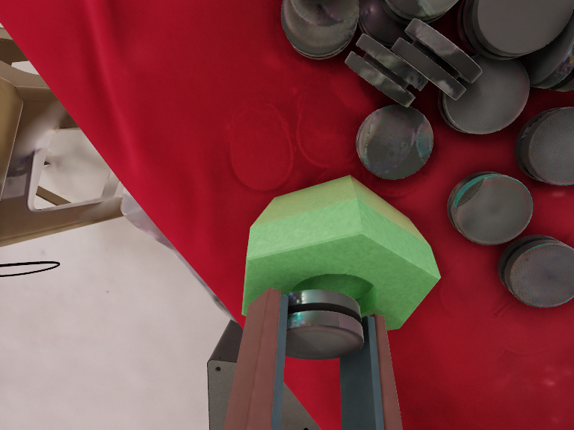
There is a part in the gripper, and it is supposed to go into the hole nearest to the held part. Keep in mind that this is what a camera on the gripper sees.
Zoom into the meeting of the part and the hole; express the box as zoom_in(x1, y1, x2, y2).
zoom_in(210, 160, 470, 420)
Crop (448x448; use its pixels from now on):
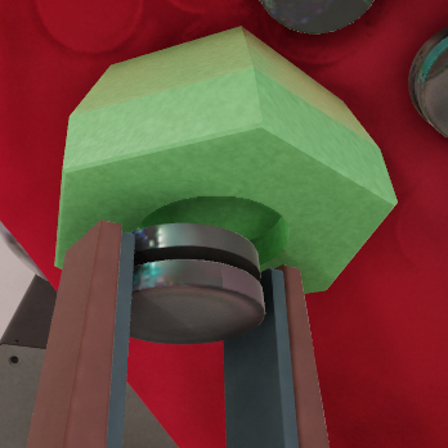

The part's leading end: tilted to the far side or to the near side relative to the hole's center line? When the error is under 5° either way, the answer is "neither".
neither

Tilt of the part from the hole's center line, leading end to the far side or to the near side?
Near side

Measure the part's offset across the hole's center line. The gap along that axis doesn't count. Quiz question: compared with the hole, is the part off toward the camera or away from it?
Toward it

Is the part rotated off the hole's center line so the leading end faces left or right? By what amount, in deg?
0°

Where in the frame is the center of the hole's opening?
(211, 239)

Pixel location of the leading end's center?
(180, 258)

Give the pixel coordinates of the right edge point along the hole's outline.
(289, 236)

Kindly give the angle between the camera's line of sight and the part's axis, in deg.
65

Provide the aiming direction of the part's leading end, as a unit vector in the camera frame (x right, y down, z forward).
[0.02, -0.76, 0.65]

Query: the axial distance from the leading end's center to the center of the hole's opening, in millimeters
8.1

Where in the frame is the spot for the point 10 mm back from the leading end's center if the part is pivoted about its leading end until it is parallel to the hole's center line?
(182, 303)

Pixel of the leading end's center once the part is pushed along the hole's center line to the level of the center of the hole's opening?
(179, 226)
